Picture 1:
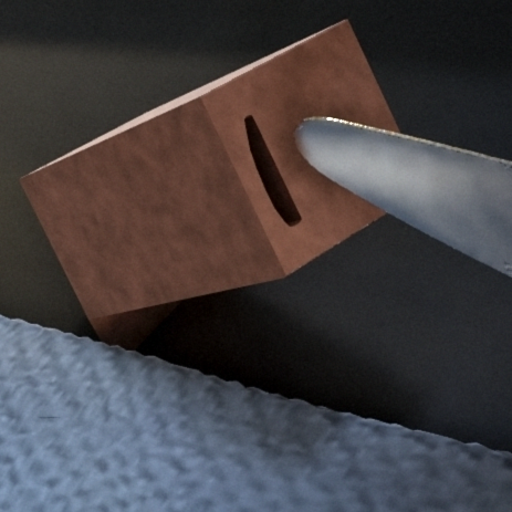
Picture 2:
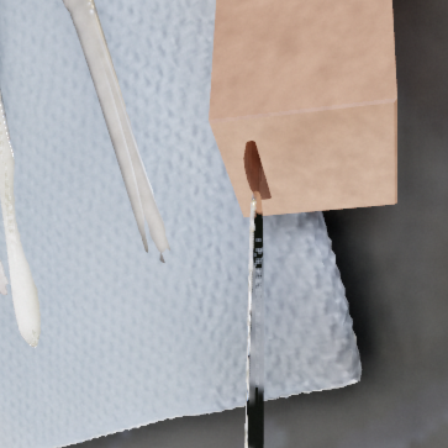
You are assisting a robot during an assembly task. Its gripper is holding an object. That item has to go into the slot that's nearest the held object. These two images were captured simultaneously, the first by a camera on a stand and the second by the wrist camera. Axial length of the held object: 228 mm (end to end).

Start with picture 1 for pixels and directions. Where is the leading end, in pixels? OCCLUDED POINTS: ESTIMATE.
(294, 133)
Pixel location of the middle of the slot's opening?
(268, 172)
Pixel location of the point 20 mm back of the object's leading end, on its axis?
(397, 176)
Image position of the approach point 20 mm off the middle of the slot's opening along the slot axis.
(357, 142)
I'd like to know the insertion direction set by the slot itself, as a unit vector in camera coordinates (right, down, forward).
[-0.40, 0.11, 0.91]
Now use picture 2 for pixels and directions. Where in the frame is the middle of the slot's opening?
(254, 172)
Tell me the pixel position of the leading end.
(256, 191)
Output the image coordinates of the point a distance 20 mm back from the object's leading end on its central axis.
(254, 296)
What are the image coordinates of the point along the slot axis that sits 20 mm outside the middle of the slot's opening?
(251, 259)
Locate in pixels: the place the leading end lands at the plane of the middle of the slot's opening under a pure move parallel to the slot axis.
(257, 158)
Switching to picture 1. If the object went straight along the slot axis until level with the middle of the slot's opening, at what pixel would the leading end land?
(263, 145)
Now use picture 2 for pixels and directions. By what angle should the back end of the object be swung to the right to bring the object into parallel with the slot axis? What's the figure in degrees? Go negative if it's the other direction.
-0.9
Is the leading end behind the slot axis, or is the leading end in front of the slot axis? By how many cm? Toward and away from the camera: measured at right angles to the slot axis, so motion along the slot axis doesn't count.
0.43 cm in front
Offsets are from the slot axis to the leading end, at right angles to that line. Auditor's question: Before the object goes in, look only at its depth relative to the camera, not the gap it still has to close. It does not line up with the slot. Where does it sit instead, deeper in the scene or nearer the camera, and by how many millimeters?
Nearer the camera, 4.3 mm
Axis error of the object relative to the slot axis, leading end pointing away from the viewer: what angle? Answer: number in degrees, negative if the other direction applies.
-31.3
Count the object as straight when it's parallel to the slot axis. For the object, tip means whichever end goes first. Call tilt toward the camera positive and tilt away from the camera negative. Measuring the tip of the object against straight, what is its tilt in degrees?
+31.3°
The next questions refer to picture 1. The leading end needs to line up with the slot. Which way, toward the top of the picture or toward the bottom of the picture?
Down
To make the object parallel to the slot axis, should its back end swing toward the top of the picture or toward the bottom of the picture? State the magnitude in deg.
31.3 degrees up
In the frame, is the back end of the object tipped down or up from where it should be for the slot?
down
